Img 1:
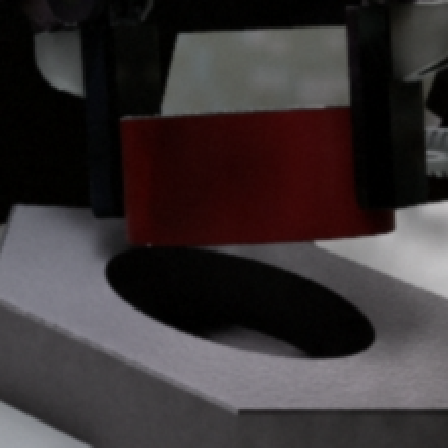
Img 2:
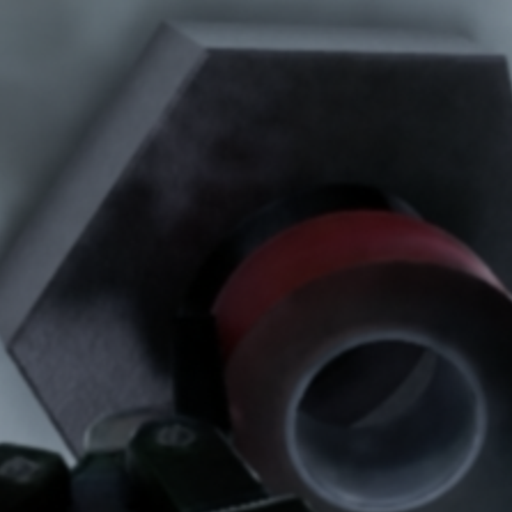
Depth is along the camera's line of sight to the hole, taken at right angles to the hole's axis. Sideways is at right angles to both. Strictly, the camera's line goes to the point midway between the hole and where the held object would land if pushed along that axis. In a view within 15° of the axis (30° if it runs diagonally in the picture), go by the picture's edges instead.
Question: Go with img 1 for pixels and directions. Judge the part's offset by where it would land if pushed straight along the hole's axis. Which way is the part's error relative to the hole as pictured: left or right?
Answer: Right

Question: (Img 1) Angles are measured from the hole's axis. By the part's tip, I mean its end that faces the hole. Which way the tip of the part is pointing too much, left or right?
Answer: It points too much to the right.

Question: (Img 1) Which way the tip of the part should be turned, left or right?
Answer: It should be turned to the left.

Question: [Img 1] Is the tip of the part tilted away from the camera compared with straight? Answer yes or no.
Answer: no

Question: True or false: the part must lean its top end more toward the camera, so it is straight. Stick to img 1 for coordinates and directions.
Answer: True
